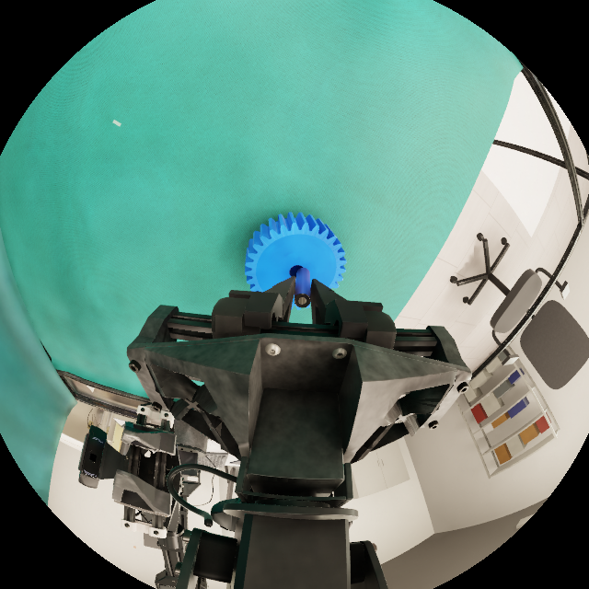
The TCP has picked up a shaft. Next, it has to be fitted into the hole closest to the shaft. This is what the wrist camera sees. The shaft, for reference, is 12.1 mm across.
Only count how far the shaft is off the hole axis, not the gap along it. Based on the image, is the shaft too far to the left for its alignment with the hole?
No

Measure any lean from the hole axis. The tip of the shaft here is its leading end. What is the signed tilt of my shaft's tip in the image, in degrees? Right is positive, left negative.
7°

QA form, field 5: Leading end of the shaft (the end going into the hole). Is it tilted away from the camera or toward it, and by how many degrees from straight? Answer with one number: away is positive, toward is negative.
14°

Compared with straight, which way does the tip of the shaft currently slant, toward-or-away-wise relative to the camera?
Away from the camera
